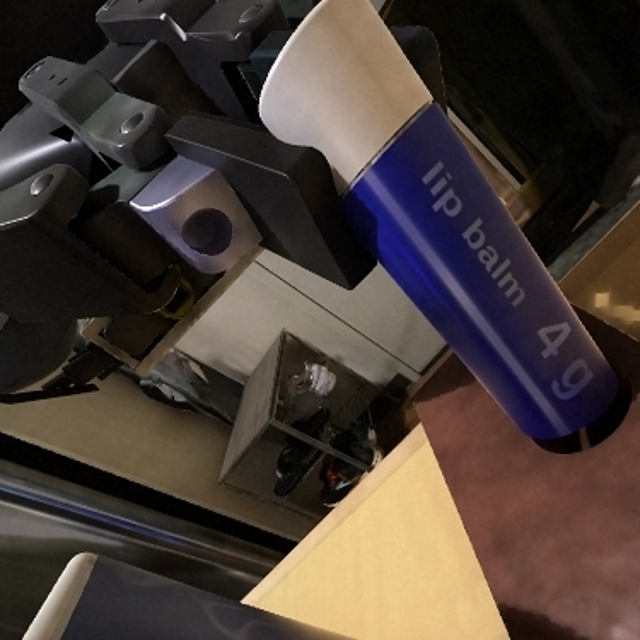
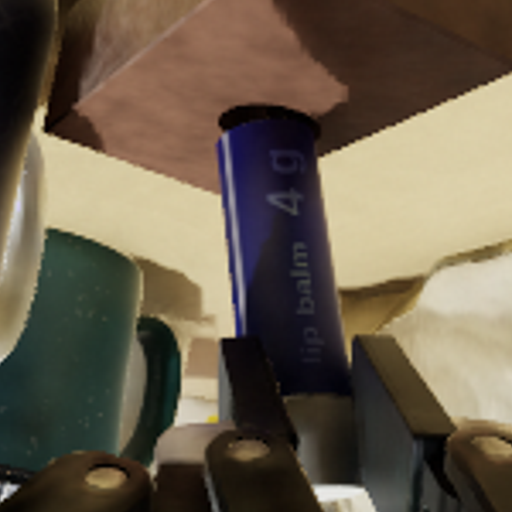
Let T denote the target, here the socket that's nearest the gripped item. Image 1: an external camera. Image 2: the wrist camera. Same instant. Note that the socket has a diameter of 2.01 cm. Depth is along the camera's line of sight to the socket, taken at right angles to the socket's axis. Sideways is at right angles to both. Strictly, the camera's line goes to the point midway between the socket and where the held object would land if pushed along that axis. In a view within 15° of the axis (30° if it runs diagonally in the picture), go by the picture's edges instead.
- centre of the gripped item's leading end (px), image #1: [563, 401]
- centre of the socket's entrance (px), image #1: [573, 406]
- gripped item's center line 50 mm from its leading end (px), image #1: [391, 172]
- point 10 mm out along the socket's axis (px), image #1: [543, 380]
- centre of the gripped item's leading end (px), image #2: [264, 140]
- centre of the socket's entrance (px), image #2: [269, 127]
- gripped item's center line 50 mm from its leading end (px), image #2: [297, 394]
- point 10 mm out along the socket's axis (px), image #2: [262, 174]
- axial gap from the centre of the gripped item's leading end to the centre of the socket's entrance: 2.9 mm
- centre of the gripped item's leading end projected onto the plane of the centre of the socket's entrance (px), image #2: [266, 126]
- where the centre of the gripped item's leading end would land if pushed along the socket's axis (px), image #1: [572, 408]
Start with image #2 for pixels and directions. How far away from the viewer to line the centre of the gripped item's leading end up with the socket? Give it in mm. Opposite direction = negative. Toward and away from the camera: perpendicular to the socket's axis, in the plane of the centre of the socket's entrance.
+0.1
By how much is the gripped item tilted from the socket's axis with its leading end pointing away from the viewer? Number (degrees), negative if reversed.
+3
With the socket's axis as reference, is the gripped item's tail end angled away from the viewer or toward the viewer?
toward
